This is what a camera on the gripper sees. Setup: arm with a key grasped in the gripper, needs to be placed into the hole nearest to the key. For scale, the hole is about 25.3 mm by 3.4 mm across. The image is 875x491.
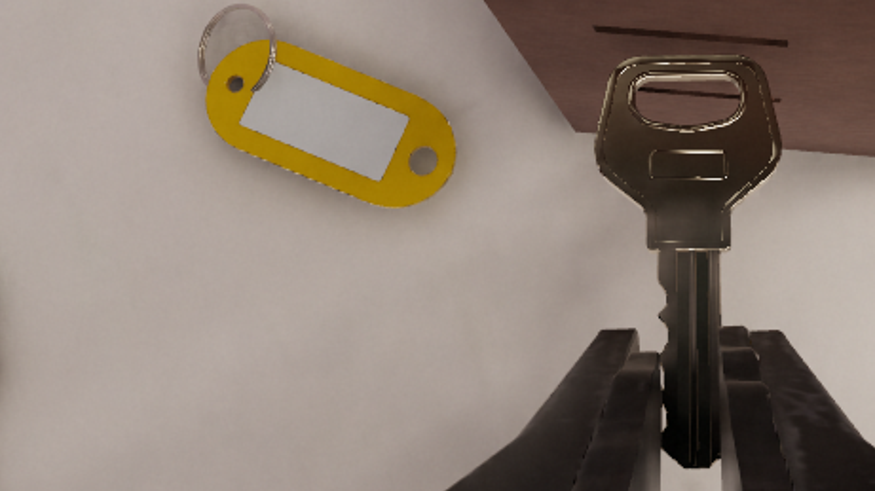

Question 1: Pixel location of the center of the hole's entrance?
(690, 36)

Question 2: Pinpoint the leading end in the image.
(687, 57)

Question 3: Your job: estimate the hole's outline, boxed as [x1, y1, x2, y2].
[592, 25, 788, 47]

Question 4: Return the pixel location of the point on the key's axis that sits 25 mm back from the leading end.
(688, 245)

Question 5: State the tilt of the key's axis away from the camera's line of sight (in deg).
67

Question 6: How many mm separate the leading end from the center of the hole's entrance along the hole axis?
2.4 mm

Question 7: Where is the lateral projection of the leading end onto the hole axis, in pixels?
(688, 54)

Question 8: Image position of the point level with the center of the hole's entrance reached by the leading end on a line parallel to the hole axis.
(688, 39)

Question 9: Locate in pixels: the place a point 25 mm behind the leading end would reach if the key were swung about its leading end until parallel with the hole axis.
(668, 249)

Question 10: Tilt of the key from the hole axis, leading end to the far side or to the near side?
far side

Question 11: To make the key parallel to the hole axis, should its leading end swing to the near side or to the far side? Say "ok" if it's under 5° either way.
near side

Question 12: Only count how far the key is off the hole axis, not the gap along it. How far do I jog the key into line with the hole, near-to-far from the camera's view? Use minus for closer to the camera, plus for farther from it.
-1.7 mm

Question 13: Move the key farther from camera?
No

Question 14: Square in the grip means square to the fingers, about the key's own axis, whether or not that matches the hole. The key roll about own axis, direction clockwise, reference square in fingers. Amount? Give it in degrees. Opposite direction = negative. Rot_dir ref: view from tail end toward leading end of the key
0

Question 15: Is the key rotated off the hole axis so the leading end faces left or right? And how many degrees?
6° left

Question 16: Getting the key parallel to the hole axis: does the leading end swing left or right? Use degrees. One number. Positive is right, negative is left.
+6

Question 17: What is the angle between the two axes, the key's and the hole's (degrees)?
10
